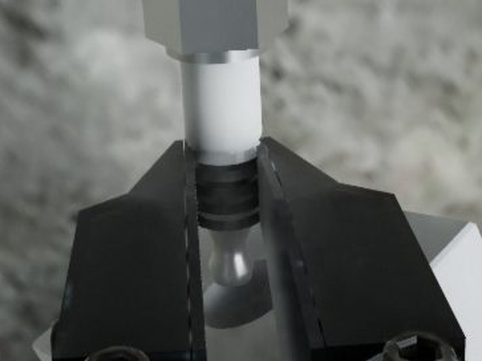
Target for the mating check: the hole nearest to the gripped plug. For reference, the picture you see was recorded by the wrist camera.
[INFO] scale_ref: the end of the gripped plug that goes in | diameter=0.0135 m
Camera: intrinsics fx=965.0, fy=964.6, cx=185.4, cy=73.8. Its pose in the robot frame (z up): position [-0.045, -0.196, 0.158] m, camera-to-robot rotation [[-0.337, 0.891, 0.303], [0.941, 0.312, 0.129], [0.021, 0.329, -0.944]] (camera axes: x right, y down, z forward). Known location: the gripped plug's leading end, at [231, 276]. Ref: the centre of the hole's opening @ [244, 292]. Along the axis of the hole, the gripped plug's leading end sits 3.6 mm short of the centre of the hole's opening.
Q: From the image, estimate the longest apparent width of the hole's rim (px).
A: 105 px
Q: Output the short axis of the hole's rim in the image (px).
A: 55 px
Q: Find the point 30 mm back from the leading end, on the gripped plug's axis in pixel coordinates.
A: [219, 76]
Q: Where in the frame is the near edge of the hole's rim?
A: [258, 318]
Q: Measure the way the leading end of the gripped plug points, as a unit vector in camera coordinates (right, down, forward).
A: [0.07, 0.94, 0.33]
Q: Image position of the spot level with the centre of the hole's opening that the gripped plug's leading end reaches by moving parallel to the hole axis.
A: [242, 296]
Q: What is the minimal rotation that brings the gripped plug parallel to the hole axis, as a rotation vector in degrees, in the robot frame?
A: [0, 0, 21]
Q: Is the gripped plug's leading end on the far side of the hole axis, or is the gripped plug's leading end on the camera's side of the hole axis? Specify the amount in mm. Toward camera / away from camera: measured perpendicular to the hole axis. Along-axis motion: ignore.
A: camera's side, 1 mm
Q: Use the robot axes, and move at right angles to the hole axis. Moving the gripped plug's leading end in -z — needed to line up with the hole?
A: yes
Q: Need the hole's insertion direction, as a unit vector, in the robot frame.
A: [0.71, 0.70, 0.00]
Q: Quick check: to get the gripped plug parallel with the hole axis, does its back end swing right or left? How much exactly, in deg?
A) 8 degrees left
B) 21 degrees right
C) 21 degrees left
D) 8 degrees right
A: C
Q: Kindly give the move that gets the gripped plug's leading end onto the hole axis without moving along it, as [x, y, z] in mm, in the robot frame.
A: [-0.3, 0.3, -0.6]
